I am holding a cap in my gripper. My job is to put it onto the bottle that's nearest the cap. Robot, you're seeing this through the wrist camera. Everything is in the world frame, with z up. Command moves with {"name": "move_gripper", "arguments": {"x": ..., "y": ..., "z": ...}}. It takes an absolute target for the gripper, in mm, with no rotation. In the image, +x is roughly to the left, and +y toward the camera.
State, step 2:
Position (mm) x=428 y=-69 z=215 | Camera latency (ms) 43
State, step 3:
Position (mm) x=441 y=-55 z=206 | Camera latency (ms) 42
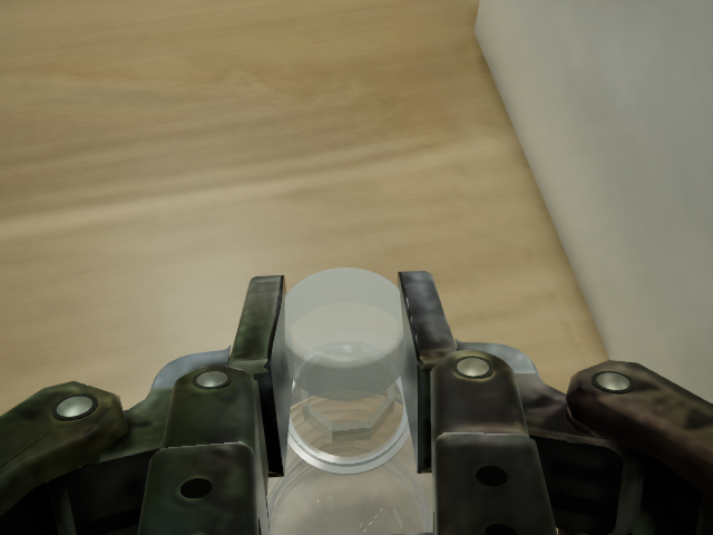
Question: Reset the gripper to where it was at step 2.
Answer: {"name": "move_gripper", "arguments": {"x": 428, "y": -69, "z": 215}}

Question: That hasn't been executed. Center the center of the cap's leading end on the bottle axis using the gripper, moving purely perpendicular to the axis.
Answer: {"name": "move_gripper", "arguments": {"x": 441, "y": -50, "z": 206}}
